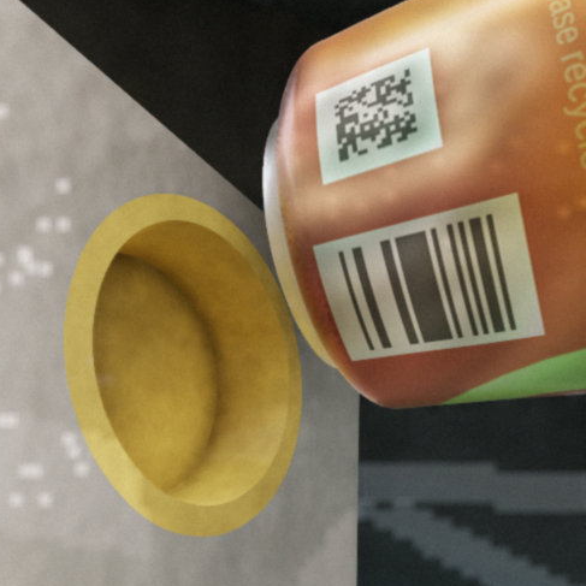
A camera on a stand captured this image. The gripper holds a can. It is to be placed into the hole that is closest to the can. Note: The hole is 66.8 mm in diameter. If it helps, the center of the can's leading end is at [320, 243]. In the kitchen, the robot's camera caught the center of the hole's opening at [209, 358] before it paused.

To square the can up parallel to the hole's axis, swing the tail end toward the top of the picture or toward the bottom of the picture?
Up
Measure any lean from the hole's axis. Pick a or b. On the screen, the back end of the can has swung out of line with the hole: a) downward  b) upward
a
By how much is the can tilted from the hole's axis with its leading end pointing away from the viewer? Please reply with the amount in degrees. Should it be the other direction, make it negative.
-8
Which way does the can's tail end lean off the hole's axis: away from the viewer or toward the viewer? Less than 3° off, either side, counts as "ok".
Away
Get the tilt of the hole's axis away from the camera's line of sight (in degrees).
49
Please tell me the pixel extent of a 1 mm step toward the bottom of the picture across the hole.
4.2
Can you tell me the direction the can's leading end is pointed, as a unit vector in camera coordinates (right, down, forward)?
[-0.83, 0.15, 0.54]
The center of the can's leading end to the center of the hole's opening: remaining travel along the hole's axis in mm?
34.7 mm
